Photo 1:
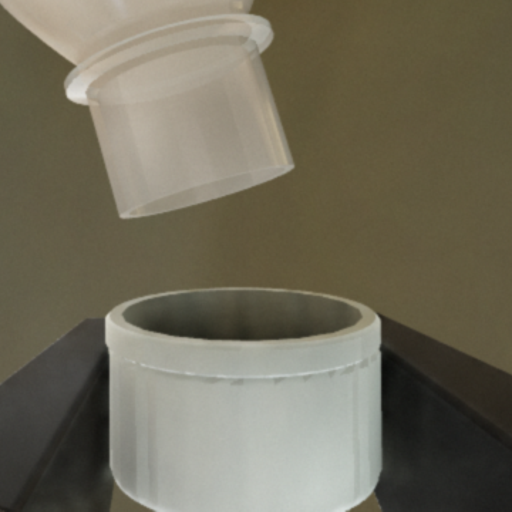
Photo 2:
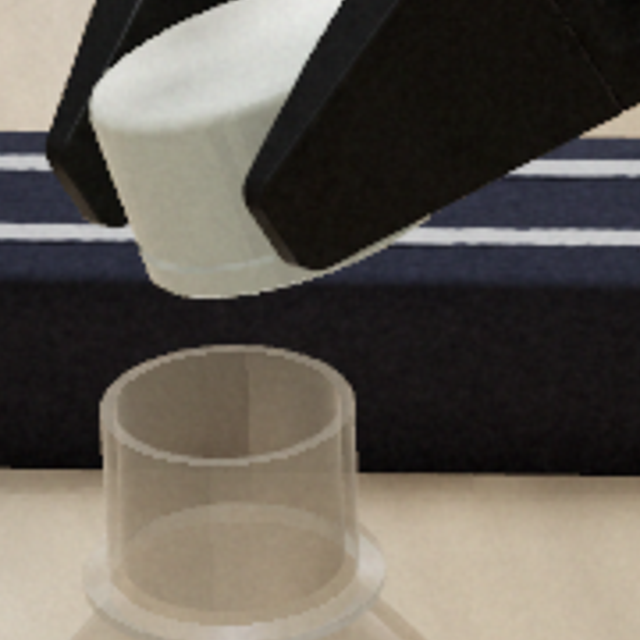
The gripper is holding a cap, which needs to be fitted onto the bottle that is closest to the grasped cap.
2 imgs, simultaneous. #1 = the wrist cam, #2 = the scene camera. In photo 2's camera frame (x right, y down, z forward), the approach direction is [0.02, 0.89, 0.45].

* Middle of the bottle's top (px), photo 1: [207, 192]
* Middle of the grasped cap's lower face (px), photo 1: [240, 311]
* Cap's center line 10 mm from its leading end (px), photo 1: [241, 393]
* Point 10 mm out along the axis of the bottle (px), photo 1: [227, 263]
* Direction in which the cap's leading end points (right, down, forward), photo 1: [-0.02, -1.00, -0.03]
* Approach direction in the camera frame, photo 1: [-0.27, -0.95, 0.15]
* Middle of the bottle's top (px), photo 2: [227, 404]
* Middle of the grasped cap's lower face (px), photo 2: [306, 221]
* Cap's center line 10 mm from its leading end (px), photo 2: [273, 130]
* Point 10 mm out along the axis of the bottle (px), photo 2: [223, 313]
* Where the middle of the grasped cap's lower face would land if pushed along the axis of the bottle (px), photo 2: [311, 366]
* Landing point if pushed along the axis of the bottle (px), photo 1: [203, 184]
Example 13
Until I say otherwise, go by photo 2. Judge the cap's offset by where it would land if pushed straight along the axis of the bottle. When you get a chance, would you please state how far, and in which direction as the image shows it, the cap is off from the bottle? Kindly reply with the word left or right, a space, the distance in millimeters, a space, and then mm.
right 8.4 mm
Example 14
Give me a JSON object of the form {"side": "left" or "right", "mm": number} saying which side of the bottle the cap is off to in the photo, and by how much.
{"side": "right", "mm": 8.4}
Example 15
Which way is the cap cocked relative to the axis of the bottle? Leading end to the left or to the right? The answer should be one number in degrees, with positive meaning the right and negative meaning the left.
17
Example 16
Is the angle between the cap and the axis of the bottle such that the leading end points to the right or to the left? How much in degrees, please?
17° right
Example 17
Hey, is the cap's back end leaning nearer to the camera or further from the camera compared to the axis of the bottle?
Further
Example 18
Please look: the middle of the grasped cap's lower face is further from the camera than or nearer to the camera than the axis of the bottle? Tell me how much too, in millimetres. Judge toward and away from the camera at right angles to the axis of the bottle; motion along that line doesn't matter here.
7.3 mm further
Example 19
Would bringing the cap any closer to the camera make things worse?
No
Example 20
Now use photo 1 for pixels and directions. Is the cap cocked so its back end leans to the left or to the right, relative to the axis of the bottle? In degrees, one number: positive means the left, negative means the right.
15
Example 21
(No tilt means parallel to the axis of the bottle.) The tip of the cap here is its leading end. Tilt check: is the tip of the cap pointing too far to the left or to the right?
right
